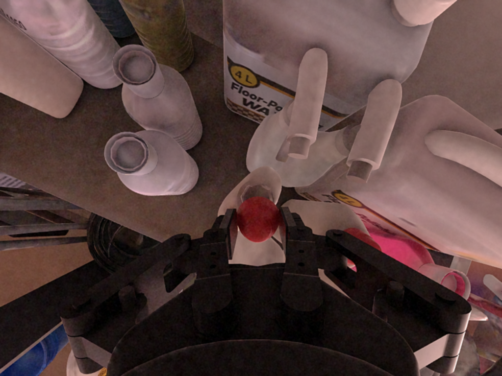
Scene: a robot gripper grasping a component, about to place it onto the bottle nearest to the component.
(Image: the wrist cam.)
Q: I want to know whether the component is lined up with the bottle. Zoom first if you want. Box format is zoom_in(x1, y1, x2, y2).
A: zoom_in(200, 160, 300, 260)
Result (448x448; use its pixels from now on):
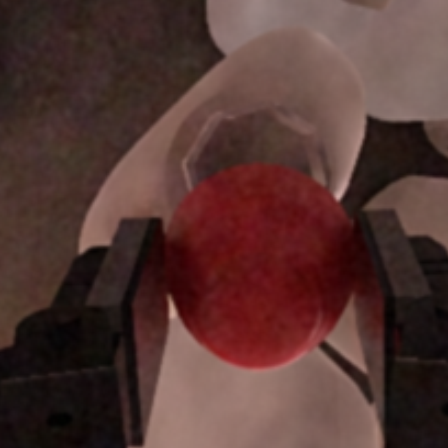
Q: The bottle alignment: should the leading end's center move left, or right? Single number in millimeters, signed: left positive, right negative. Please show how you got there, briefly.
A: Leading end at [260, 258], bottle at [260, 173]
Gap along the axis ≈ 10.2 mm
Pushed straight on, it lands at [251, 252]
Its miss has a component of 9.2 px left
Scale that way ≈ 5.19 px/mm
Offset = 9.2 / 5.19 = 1.8 mm
Answer: -1.8
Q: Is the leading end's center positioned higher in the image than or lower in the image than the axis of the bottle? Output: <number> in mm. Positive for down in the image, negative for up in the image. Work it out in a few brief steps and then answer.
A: Leading end at [260, 258], bottle at [260, 173]
Gap along the axis ≈ 10.2 mm
Pushed straight on, it lands at [251, 252]
Its miss has a component of 78.9 px down in the image
Scale that way ≈ 5.26 px/mm
Offset = 78.9 / 5.26 = 15.0 mm
Answer: 15.0
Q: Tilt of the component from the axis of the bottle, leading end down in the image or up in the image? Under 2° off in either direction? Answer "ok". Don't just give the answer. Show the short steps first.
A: Leading end at [260, 258]
20 mm back along its center line: [258, 291]
If it were straight, that would be at [279, 273]
The difference has a component of 17.9 px down in the image
At about 6.36 px/mm, that's 17.9 / 6.36 = 2.8 mm
Its tail end leans asin(2.8 / 20) = 8° that way, so its leading end points up in the image
Answer: Up
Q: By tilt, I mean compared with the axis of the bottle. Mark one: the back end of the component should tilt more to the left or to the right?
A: right
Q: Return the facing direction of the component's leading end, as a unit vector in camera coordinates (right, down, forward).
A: [0.04, -0.12, 0.99]
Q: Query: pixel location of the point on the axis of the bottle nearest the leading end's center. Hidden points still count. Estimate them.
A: [269, 174]
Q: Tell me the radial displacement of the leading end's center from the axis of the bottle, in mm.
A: 15.1 mm
